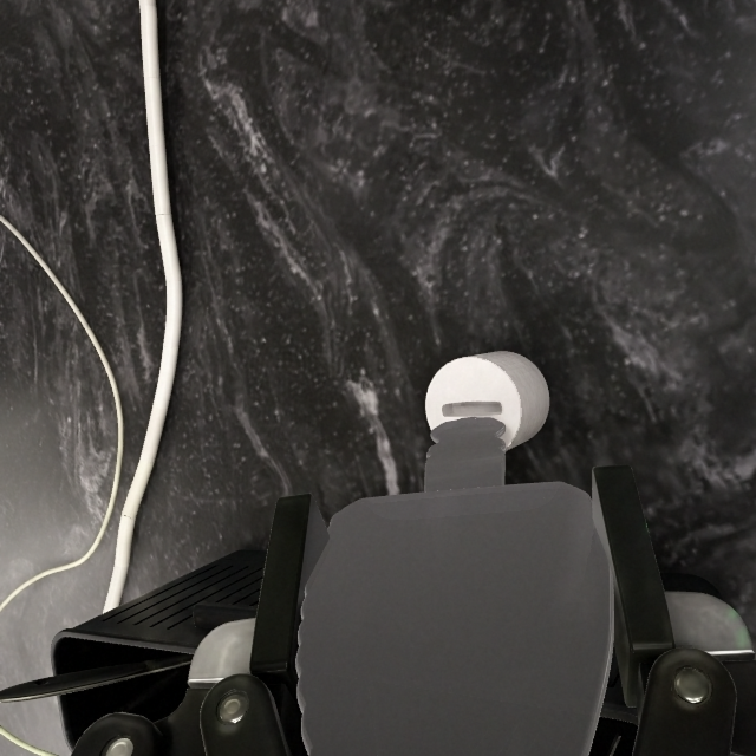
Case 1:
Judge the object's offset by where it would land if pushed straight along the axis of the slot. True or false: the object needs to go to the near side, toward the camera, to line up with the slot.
True
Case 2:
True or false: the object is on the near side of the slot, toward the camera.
False
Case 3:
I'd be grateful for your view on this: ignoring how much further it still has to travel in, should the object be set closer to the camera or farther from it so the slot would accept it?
closer
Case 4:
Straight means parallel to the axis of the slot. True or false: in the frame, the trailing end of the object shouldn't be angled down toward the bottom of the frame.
True
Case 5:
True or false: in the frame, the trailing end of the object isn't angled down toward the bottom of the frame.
False
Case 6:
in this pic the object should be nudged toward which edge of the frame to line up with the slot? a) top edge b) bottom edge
a
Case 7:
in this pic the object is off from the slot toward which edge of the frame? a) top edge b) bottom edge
b
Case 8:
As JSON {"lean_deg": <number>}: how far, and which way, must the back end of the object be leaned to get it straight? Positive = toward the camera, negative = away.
{"lean_deg": -22}
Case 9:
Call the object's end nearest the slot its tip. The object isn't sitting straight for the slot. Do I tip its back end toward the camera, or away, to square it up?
Away
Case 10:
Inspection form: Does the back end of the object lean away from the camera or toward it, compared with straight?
The back end leans 22° toward the camera.
